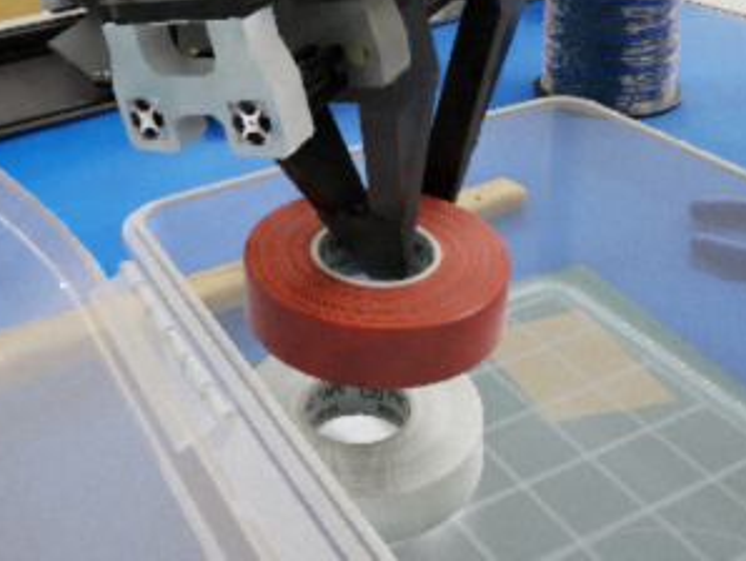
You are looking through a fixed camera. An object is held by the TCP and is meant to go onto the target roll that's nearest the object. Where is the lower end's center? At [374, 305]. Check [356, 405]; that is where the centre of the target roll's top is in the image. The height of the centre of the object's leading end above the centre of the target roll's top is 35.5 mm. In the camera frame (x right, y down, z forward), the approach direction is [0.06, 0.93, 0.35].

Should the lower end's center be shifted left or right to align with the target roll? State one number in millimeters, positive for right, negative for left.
-5.8
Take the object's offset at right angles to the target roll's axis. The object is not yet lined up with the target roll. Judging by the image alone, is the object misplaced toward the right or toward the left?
Toward the right
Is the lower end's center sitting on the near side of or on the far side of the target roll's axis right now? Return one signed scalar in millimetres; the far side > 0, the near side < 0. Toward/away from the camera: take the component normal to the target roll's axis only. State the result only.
-1.7
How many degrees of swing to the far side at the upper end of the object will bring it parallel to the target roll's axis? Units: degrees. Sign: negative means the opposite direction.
1
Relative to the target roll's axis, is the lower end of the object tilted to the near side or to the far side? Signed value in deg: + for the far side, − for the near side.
1
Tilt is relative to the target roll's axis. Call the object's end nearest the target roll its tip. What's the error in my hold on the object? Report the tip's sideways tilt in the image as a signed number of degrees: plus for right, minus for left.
-3°
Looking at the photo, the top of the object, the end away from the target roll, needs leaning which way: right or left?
left
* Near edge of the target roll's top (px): [358, 498]
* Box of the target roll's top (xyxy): [232, 331, 483, 497]
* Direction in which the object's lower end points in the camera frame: [0.01, 0.93, 0.37]
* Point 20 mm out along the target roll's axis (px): [354, 348]
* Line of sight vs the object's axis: 56°
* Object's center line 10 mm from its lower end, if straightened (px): [373, 274]
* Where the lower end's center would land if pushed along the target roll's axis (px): [376, 409]
